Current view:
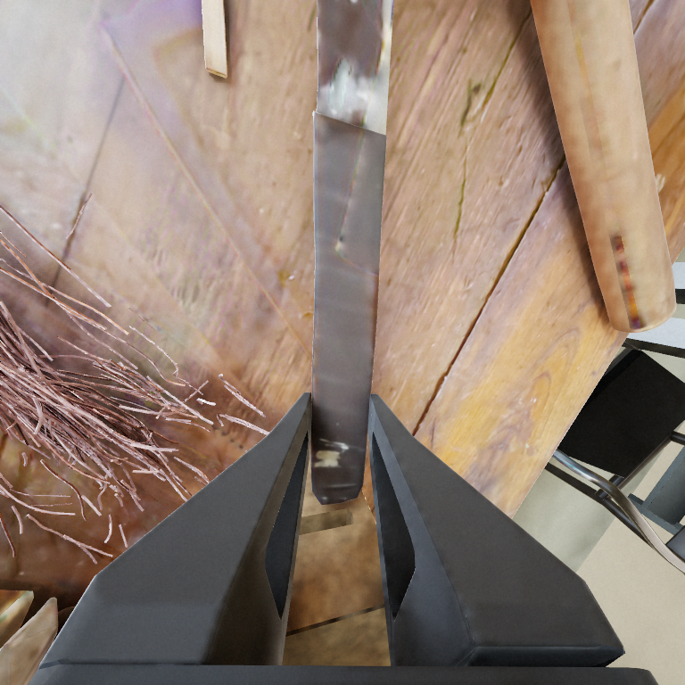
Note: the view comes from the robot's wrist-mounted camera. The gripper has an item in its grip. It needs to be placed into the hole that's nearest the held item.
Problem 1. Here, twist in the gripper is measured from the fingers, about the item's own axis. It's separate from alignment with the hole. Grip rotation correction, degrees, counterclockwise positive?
-9°

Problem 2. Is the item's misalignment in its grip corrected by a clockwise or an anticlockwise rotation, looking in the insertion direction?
Clockwise

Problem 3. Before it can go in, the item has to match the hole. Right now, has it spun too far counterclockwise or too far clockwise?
clockwise

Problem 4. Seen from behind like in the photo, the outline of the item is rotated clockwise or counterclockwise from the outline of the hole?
clockwise

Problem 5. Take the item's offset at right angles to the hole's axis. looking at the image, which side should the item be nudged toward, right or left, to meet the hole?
left

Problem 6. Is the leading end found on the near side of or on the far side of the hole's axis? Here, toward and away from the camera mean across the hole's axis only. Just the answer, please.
Far side

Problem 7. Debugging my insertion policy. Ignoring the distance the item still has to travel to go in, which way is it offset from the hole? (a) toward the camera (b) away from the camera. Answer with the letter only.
b
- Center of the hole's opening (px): (320, 521)
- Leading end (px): (336, 502)
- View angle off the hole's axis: 42 degrees
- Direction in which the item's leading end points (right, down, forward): [-0.04, 0.97, 0.25]
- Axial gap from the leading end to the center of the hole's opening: 3.0 mm
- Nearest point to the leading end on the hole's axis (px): (320, 516)
